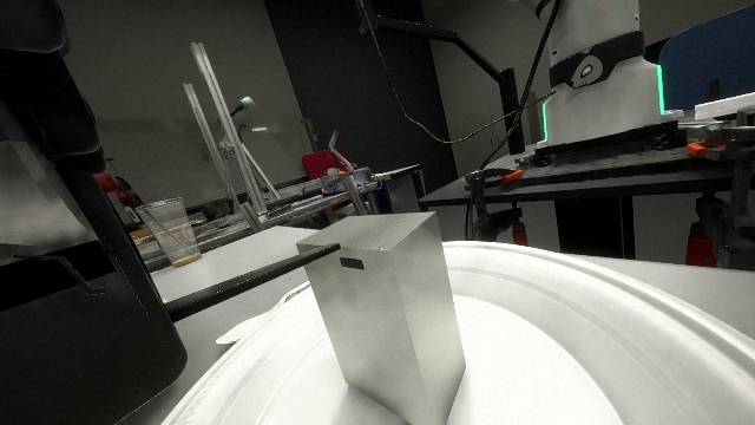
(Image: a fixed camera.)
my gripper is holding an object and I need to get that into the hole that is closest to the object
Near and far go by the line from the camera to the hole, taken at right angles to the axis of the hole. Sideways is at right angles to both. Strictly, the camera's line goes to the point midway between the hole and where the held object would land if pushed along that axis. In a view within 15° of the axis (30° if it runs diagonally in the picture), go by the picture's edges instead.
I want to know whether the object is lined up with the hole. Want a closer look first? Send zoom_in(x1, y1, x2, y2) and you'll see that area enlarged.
zoom_in(260, 190, 390, 320)
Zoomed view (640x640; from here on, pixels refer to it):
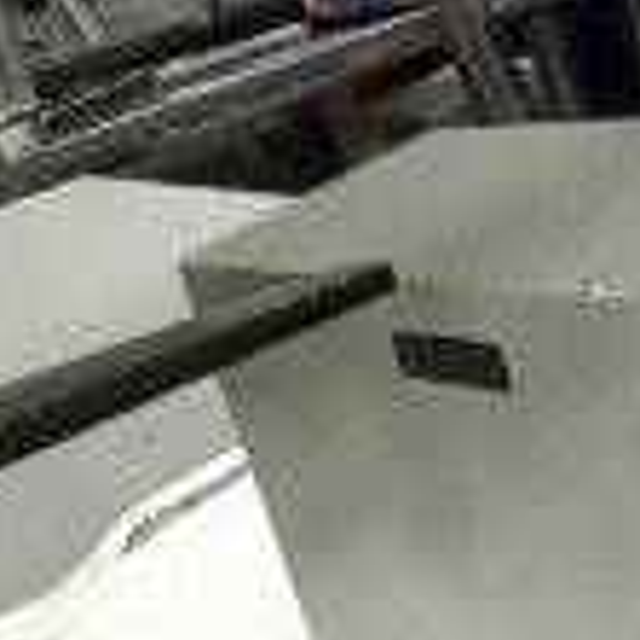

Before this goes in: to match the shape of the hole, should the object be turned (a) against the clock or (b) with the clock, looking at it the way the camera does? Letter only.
b

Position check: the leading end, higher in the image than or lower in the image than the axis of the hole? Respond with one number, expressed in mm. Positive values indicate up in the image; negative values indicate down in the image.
8.2

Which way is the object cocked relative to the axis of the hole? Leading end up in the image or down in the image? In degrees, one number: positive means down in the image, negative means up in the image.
8

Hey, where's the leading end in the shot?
(373, 273)

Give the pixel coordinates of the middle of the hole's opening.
(448, 360)

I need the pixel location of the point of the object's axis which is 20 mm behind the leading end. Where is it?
(107, 380)

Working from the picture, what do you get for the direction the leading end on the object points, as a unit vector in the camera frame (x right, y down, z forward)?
[0.62, -0.19, 0.76]

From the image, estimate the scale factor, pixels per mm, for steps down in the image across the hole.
13.9

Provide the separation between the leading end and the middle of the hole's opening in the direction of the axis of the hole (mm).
2.4 mm

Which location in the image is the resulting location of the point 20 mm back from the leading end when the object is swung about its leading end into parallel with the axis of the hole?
(122, 427)

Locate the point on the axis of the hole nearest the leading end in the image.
(426, 376)

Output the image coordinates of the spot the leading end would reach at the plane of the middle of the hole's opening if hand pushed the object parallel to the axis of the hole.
(397, 259)

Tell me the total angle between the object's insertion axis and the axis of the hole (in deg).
8°
